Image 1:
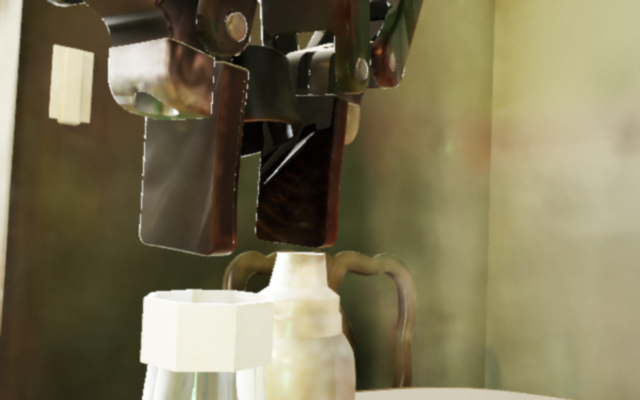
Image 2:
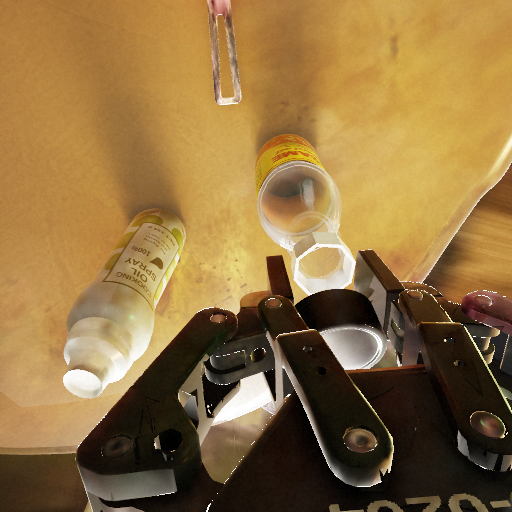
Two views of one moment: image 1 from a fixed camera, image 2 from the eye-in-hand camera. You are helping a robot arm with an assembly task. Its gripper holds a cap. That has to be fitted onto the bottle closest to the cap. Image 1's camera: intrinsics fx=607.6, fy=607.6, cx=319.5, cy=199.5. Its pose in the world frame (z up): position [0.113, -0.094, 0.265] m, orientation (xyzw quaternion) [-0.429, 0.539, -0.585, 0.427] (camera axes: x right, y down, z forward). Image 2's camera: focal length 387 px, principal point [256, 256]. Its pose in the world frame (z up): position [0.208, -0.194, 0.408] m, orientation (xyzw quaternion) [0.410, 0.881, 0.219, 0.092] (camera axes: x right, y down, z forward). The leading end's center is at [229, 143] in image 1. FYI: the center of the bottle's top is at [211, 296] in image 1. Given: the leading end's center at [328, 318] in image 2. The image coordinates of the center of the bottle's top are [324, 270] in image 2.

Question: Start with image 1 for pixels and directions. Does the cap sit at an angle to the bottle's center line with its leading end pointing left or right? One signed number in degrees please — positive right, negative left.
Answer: 13
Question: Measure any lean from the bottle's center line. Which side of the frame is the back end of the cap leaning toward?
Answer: Left
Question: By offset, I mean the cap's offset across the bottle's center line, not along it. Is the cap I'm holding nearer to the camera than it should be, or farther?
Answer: It's farther than it should be.
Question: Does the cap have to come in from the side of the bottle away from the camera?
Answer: Yes
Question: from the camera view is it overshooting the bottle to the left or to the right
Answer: to the right
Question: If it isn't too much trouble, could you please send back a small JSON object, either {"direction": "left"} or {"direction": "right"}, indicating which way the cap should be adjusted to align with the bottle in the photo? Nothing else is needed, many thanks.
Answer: {"direction": "left"}
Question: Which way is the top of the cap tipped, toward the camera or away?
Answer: away
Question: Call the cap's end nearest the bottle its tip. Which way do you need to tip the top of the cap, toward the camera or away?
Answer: toward
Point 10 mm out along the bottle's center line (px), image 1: [213, 252]
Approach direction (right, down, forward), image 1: [-0.04, 1.00, -0.05]
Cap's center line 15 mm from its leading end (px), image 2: [337, 350]
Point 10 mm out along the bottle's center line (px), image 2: [328, 281]
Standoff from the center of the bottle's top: 35.9 mm
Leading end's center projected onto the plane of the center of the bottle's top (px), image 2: [314, 272]
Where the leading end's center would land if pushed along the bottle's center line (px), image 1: [222, 294]
